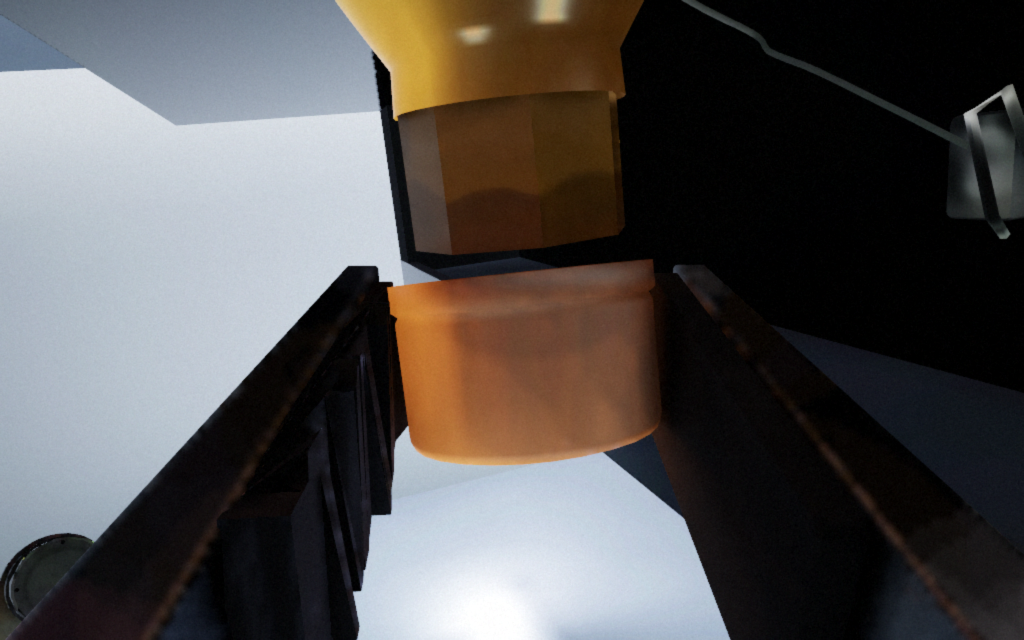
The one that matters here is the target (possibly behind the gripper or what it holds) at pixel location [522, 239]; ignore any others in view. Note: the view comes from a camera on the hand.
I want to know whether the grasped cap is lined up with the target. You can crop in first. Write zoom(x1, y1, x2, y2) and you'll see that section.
zoom(290, 180, 700, 590)
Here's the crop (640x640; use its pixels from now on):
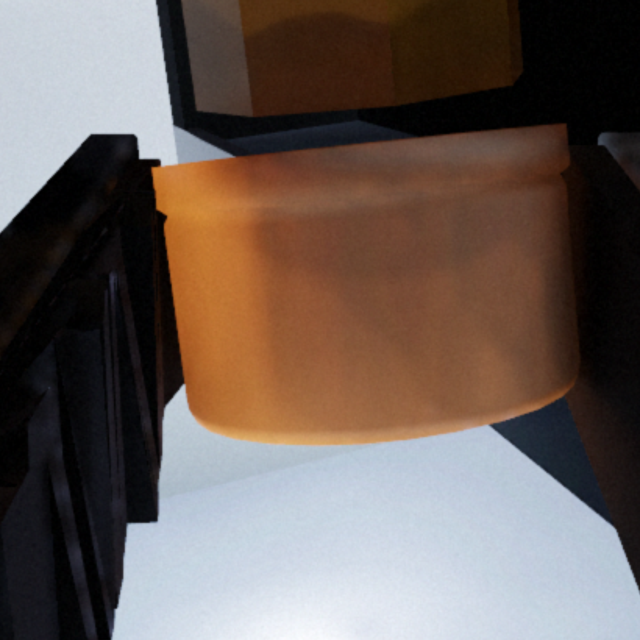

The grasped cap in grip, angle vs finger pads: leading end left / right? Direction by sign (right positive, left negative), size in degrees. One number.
-6

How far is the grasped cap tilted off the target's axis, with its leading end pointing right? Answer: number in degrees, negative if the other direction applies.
0

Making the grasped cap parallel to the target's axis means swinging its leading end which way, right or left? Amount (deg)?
0°

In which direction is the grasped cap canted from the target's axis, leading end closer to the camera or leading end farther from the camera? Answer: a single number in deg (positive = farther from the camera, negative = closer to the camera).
10

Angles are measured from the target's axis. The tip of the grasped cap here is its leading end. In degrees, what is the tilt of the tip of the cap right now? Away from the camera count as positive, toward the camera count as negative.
+10°
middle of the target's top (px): (362, 92)
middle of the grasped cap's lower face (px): (358, 146)
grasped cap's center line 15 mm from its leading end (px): (378, 341)
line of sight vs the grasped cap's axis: 89°
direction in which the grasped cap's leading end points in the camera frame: [-0.11, -0.99, -0.06]
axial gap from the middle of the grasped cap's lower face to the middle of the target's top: 3.8 mm
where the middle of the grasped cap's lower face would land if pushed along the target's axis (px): (353, 97)
